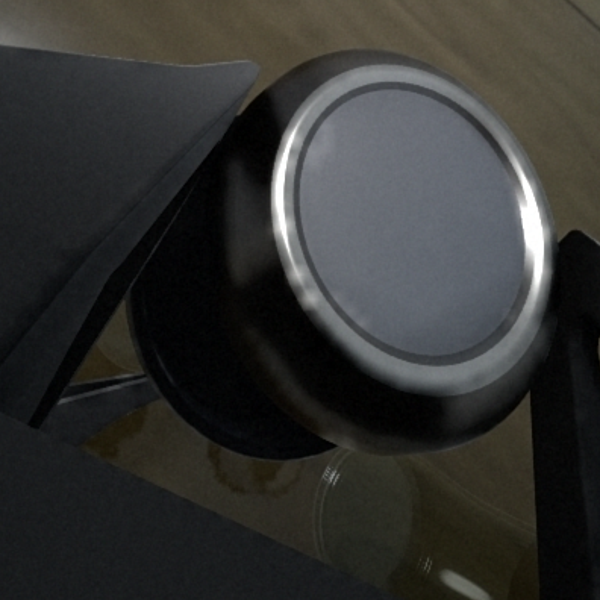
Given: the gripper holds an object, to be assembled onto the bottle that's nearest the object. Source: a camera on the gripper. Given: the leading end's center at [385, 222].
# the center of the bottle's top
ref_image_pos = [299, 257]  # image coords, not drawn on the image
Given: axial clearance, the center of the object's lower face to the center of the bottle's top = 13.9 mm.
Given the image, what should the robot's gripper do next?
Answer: Swing the object's rear end 4° toward the bottom of the picture, pivoting on its leading end. Move the object 1.6 mm toward the bottom of the picture and 11.7 mm nearer to the camera. Then guide it straight on.
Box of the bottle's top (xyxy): [131, 107, 431, 459]
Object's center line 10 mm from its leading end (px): [413, 208]
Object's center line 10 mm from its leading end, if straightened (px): [415, 212]
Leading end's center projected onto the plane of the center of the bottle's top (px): [350, 233]
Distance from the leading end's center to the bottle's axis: 11.8 mm
